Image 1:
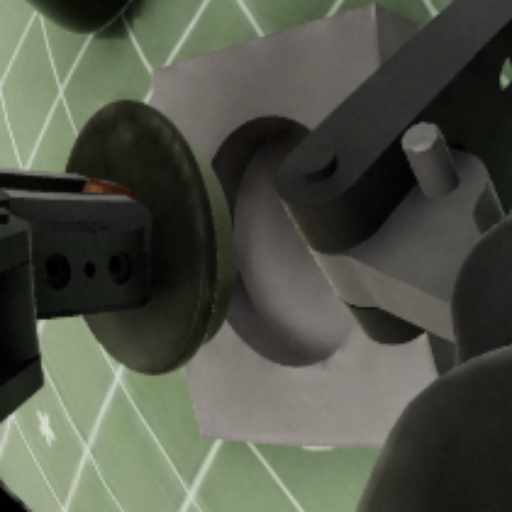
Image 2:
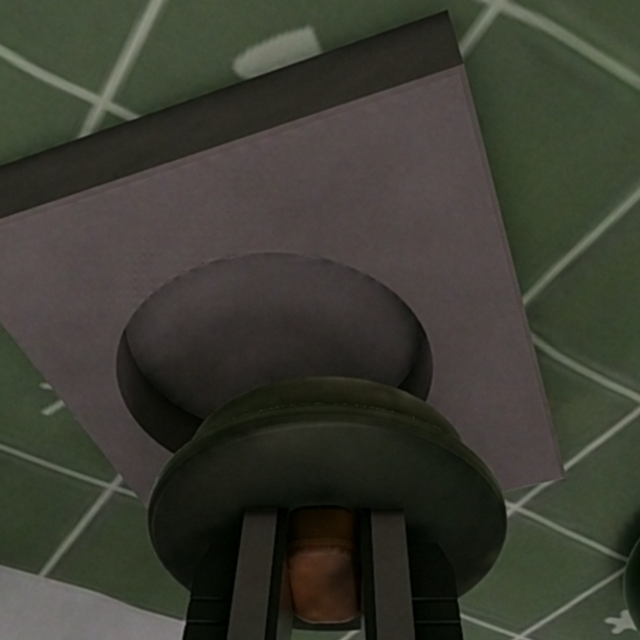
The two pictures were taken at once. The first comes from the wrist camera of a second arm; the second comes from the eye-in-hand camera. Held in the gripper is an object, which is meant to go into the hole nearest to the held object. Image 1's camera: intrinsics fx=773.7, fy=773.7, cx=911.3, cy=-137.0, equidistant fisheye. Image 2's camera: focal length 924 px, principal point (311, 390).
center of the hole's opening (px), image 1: (273, 241)
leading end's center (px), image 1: (168, 240)
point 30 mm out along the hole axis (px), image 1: (186, 234)
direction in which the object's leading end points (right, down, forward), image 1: [-0.06, 0.43, 0.90]
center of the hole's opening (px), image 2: (275, 380)
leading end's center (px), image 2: (327, 474)
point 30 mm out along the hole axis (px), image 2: (274, 498)
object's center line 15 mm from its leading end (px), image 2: (326, 545)
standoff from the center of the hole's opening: 27.9 mm
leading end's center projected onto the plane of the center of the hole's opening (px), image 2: (322, 364)
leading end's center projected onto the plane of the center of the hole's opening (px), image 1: (248, 246)

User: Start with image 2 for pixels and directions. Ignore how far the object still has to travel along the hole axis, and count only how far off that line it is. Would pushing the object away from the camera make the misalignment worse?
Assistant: No

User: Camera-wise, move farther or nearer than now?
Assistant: Farther

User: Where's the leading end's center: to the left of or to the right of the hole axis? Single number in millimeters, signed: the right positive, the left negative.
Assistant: 9.3

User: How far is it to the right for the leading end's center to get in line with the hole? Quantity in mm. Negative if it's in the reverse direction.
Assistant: -9.3

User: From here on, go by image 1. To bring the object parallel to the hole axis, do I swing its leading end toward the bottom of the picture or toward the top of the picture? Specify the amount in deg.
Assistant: 0°
